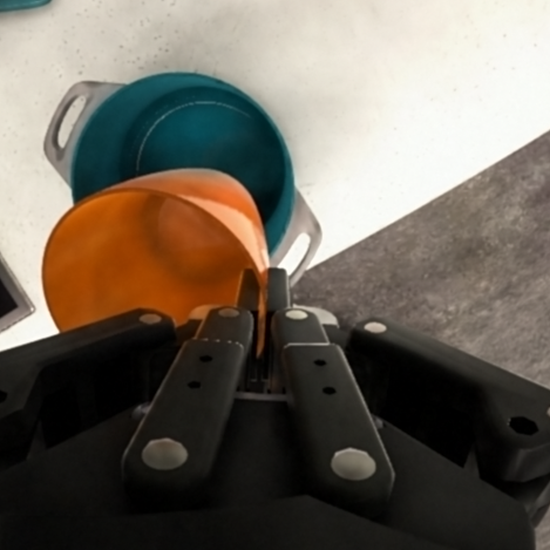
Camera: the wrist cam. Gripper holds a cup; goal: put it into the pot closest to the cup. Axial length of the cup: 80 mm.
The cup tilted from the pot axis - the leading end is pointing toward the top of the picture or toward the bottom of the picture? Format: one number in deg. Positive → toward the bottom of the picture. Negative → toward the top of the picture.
-7
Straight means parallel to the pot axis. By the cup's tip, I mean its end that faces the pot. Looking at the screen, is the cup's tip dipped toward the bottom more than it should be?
No
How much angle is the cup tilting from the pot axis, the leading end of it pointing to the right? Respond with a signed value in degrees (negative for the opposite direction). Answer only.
5
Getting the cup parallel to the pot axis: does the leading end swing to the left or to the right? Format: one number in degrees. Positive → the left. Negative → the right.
5
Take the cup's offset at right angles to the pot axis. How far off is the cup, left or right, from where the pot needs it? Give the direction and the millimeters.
16.0 mm right
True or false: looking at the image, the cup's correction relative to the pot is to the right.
False
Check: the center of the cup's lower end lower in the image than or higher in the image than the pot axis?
Lower
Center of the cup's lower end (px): (206, 219)
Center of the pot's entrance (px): (176, 189)
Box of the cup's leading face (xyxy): [155, 168, 258, 268]
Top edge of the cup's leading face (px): (204, 167)
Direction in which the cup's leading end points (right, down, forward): [0.21, -0.35, 0.91]
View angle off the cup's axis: 25 degrees
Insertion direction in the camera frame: [0.12, -0.24, 0.96]
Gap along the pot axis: 11.0 mm
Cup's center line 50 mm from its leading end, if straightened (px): (184, 251)
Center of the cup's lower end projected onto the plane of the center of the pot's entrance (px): (209, 214)
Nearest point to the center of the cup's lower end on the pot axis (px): (171, 193)
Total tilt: 9 degrees
